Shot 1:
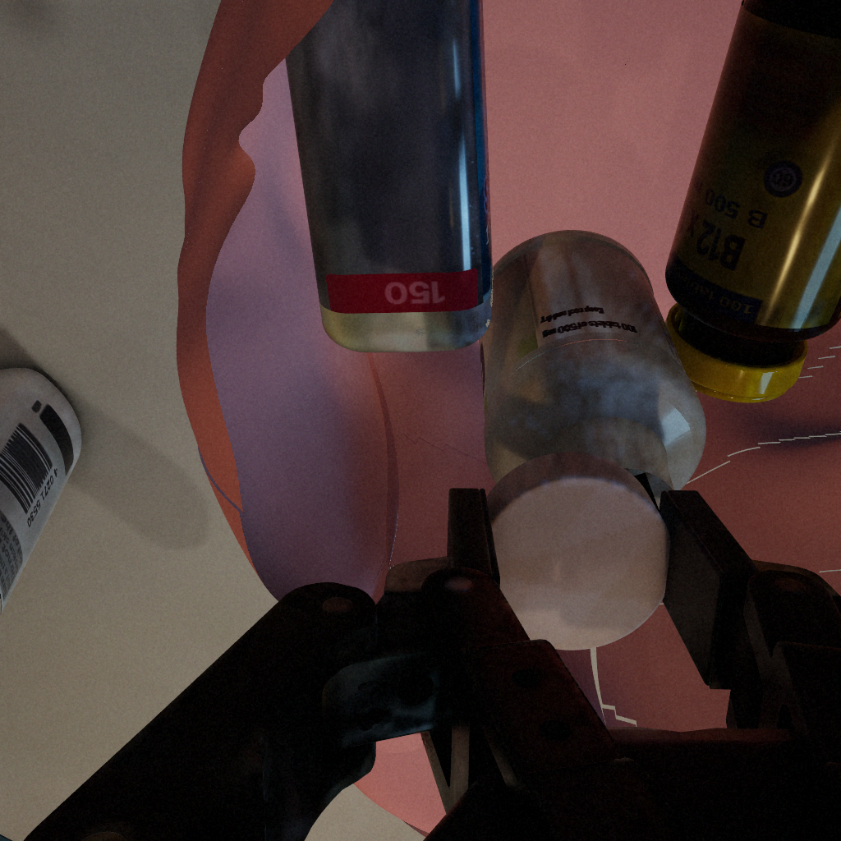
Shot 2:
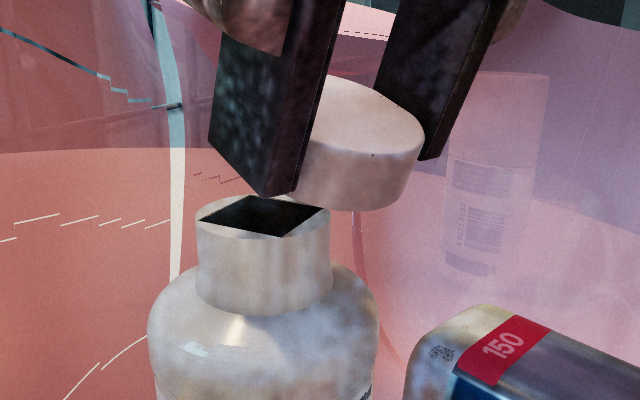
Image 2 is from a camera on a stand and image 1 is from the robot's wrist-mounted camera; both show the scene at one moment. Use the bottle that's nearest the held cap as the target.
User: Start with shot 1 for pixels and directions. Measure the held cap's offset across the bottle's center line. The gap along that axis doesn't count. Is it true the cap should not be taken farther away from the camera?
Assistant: No

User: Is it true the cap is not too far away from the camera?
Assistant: Yes

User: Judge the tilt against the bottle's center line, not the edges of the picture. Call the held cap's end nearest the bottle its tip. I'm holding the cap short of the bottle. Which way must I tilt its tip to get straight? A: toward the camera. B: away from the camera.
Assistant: A

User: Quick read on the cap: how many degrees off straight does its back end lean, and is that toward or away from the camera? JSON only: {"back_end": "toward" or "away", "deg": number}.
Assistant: {"back_end": "toward", "deg": 20}

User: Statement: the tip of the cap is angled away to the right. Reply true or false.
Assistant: false

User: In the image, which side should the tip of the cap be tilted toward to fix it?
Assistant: Right

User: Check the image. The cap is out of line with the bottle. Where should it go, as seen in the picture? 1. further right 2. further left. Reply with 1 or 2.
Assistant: 1

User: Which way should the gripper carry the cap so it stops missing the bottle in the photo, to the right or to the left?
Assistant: It should carry it to the right.

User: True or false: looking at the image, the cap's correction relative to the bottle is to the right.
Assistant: True
